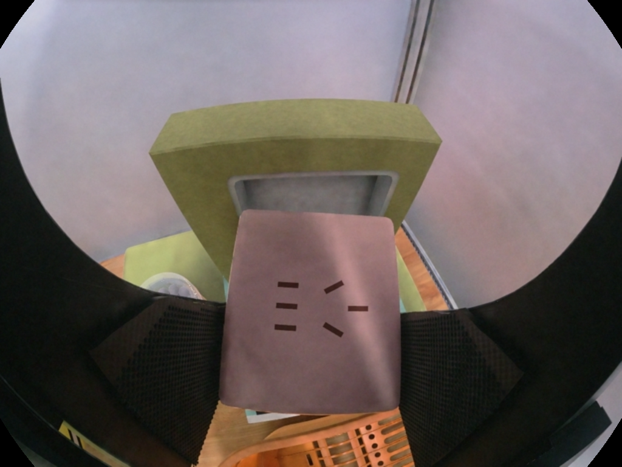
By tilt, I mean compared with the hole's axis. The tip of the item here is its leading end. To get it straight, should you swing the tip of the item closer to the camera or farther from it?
farther
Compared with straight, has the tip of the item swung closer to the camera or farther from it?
closer
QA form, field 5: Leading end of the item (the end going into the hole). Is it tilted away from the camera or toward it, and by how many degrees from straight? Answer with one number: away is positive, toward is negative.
-7.0°
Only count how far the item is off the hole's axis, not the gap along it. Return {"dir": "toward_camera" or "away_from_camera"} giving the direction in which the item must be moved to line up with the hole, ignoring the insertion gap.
{"dir": "toward_camera"}
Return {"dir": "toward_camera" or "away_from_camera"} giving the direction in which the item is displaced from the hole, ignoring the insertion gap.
{"dir": "away_from_camera"}
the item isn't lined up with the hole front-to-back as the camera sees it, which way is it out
back, away from the camera
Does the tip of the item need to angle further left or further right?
Further left
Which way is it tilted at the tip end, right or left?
right
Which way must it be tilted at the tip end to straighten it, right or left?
left
